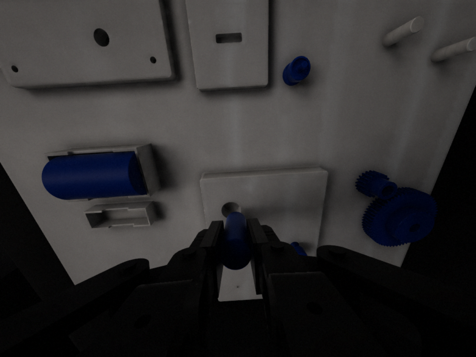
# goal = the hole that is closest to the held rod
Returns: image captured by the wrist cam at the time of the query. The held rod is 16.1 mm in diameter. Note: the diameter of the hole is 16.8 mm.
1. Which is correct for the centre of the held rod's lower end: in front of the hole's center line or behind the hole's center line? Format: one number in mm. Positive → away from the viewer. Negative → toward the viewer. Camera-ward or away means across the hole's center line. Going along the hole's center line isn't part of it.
2.5

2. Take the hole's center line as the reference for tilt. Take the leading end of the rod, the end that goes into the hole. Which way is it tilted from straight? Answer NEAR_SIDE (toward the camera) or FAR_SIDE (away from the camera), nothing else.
FAR_SIDE

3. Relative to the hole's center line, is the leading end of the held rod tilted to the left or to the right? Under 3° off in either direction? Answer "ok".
ok

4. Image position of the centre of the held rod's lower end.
[236, 221]

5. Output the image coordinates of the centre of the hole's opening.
[231, 210]

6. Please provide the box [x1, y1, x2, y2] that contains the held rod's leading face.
[226, 211, 246, 231]

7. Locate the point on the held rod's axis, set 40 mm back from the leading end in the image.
[235, 245]

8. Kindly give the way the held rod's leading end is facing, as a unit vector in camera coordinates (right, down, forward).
[-0.01, -0.06, 1.00]

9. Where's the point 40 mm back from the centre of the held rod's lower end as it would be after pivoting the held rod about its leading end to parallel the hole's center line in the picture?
[236, 263]

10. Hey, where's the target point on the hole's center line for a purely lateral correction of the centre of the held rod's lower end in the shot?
[230, 218]

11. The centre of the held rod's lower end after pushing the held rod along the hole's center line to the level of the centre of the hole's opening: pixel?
[235, 213]
